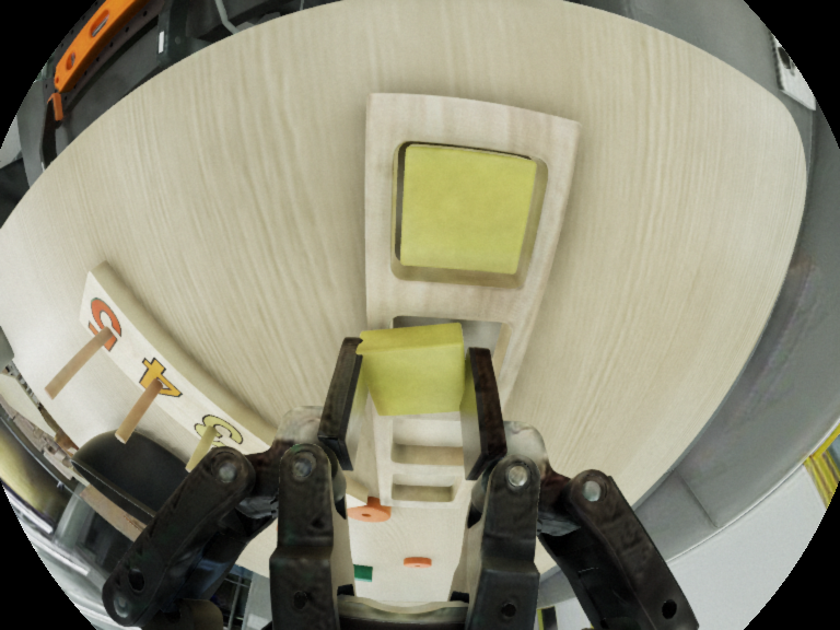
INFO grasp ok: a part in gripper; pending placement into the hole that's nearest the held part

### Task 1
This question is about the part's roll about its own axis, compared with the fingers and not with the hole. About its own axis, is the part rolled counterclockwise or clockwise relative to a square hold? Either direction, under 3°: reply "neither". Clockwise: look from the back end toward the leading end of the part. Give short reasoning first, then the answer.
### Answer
Across its leading end, its midline runs from (371, 365) to (463, 357)
Square in the fingers, that would run from (370, 358) to (462, 364)
So it's rolled about 12° counterclockwise
Answer: Counterclockwise
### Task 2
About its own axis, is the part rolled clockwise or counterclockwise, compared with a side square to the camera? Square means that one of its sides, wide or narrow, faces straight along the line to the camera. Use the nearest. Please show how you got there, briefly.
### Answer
Across its leading end, its midline runs from (371, 365) to (463, 357)
Square to the camera, that would run from (370, 359) to (462, 363)
So it's rolled about 10° counterclockwise
Answer: Counterclockwise
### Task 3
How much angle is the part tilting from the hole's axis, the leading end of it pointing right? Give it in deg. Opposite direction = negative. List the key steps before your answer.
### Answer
Leading end at (416, 361)
10 mm back along its center line: (415, 384)
If it were straight, that would be at (415, 383)
The difference has a component of 0.1 px left
At about 3.2 px/mm, that's 0.1 / 3.2 = 0.0 mm
Its back end leans asin(0.0 / 10) = 0° that way
Answer: 0
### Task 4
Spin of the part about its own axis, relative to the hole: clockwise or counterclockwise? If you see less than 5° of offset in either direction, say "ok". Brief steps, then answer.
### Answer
Across its leading end, its midline runs from (371, 365) to (463, 357)
Matched to the hole, that would run from (370, 358) to (462, 364)
So it's rolled about 12° counterclockwise
Answer: Counterclockwise
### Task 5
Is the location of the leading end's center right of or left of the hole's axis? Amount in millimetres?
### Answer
10.2 mm left
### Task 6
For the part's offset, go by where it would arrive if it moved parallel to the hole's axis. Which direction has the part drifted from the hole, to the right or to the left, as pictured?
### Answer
It has drifted to the left.
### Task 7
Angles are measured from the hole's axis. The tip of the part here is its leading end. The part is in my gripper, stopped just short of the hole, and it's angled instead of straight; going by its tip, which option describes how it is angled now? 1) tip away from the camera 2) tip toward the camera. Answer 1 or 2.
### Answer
2
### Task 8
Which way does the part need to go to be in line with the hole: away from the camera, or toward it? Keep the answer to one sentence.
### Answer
It needs to go away from the camera.
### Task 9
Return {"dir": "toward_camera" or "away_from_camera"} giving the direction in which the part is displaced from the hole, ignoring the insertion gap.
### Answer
{"dir": "toward_camera"}
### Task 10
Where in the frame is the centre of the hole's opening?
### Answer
(446, 365)
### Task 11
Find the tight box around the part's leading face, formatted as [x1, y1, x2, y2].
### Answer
[359, 320, 464, 394]
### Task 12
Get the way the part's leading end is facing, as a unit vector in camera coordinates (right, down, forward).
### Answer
[0.02, -0.59, 0.81]
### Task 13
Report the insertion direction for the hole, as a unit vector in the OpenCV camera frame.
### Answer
[0.02, -0.55, 0.84]
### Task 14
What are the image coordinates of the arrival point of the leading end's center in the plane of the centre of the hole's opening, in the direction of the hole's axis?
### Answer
(416, 359)
